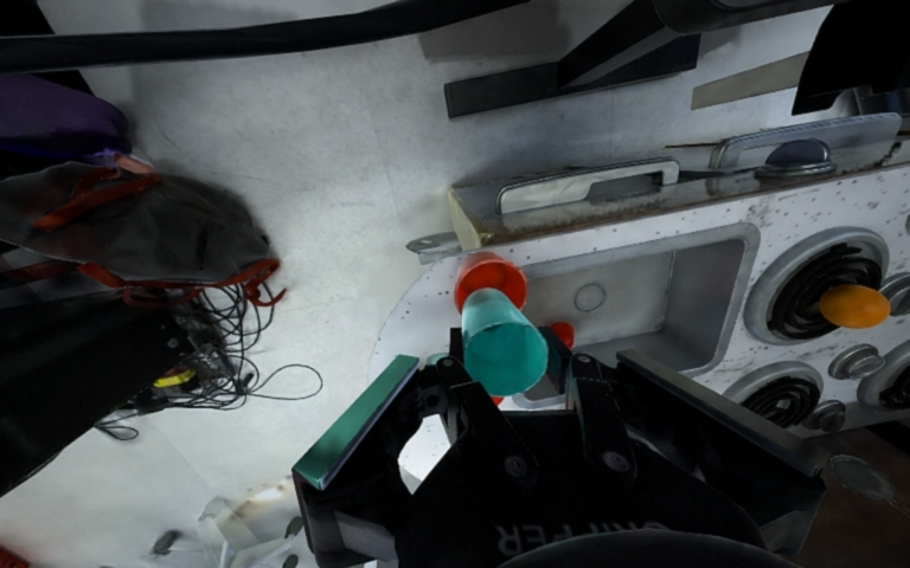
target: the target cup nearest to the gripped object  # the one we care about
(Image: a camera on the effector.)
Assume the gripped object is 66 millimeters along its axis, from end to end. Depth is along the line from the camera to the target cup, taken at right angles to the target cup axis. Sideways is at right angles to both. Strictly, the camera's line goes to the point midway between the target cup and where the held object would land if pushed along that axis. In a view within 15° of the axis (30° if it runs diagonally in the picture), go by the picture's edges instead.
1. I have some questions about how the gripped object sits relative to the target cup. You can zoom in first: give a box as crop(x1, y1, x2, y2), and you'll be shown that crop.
crop(380, 230, 540, 390)
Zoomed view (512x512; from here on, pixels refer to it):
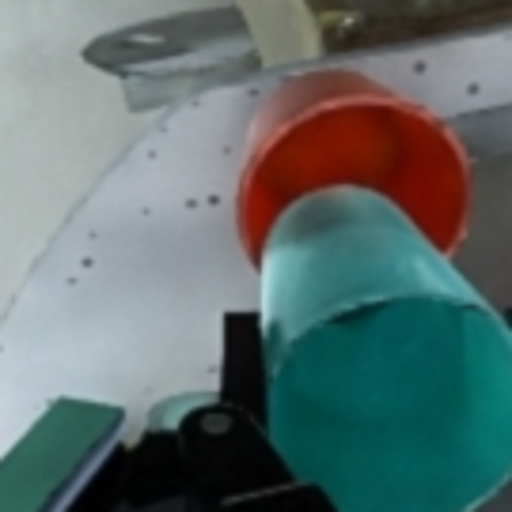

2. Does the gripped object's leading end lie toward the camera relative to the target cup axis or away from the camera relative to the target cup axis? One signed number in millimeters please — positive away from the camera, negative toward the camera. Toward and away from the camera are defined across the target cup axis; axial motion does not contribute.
7.1

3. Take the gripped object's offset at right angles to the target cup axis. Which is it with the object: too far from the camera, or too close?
Too far from the camera, 7.1 mm.

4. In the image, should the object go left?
No

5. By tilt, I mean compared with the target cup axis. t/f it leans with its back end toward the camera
true

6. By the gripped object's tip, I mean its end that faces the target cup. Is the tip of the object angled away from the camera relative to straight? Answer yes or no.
yes
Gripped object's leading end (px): [339, 255]
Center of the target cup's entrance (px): [356, 209]
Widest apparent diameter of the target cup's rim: 224 px
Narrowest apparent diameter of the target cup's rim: 193 px
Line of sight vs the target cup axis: 29.6°
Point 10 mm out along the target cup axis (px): [365, 228]
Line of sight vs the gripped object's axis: 26.6°
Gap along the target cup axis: 5.1 mm
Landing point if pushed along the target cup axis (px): [335, 245]
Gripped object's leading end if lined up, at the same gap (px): [361, 218]
